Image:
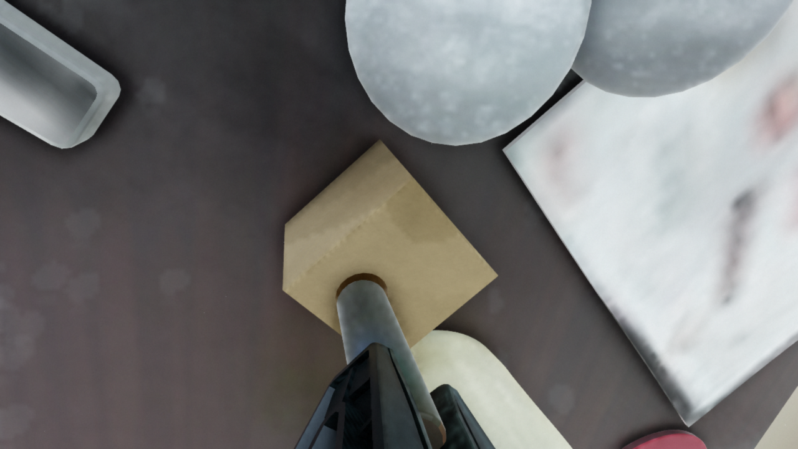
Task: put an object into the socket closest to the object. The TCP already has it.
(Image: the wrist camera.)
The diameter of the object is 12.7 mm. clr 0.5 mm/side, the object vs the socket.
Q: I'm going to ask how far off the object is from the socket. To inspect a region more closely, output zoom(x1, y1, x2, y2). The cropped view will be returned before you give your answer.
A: zoom(260, 210, 420, 370)
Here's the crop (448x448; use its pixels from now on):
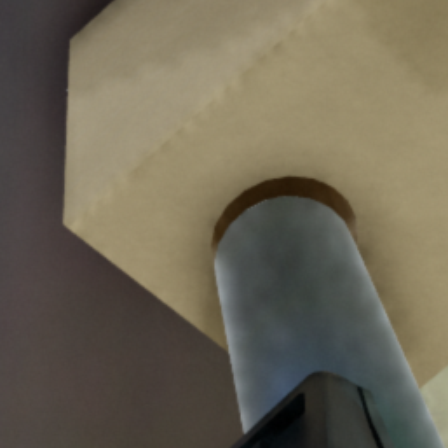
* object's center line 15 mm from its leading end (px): (310, 344)
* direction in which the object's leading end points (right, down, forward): [-0.22, -0.28, 0.93]
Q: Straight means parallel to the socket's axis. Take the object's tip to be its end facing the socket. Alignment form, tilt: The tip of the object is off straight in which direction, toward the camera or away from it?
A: The tip is off straight by 7° away from the camera.
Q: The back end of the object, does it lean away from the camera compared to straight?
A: No
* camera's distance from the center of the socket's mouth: 11.1 cm
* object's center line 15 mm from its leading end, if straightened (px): (312, 363)
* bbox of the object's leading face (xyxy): [214, 192, 352, 320]
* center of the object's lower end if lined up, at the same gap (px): (290, 258)
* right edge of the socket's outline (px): (356, 220)
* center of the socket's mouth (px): (285, 240)
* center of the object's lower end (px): (284, 257)
